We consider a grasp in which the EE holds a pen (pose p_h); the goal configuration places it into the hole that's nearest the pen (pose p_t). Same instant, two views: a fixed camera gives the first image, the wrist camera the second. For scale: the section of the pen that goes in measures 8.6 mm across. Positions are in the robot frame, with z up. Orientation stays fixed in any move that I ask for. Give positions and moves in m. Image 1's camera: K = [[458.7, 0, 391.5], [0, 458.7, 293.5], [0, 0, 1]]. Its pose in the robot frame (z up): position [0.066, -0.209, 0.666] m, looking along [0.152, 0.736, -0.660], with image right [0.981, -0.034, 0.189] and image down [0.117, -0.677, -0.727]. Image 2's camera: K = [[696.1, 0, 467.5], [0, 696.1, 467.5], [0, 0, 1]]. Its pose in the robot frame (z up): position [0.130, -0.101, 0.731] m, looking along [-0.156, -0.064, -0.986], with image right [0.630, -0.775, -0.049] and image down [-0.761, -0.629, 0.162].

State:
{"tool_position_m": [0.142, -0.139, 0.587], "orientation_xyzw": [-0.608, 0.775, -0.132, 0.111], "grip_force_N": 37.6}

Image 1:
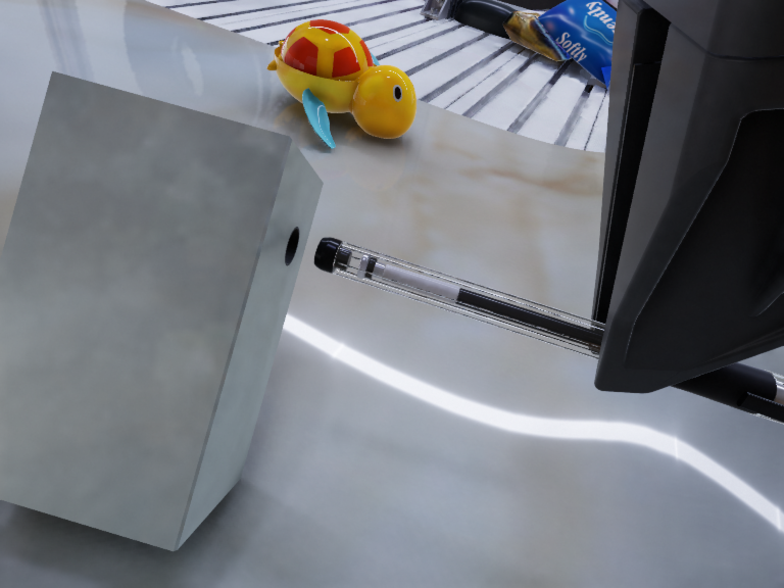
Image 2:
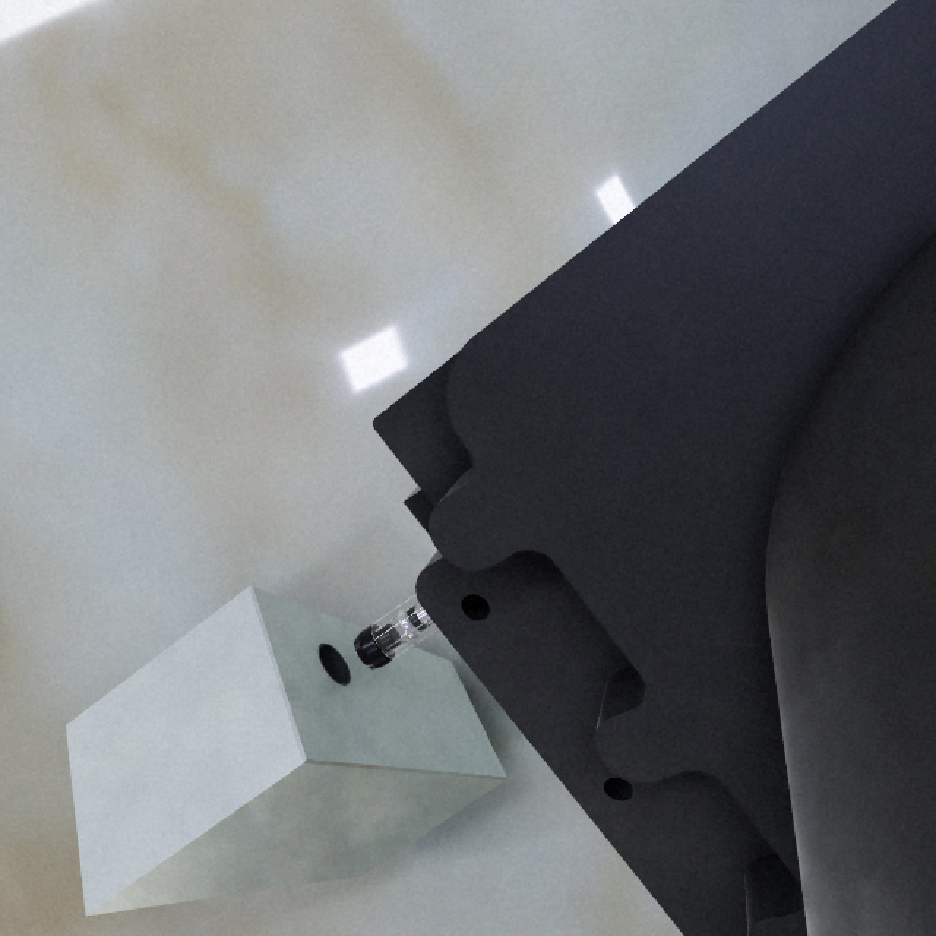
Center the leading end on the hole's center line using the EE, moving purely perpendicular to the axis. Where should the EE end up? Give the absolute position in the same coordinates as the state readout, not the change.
[0.142, -0.137, 0.585]

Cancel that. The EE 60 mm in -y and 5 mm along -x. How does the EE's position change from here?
[-0.005, -0.060, 0.000]
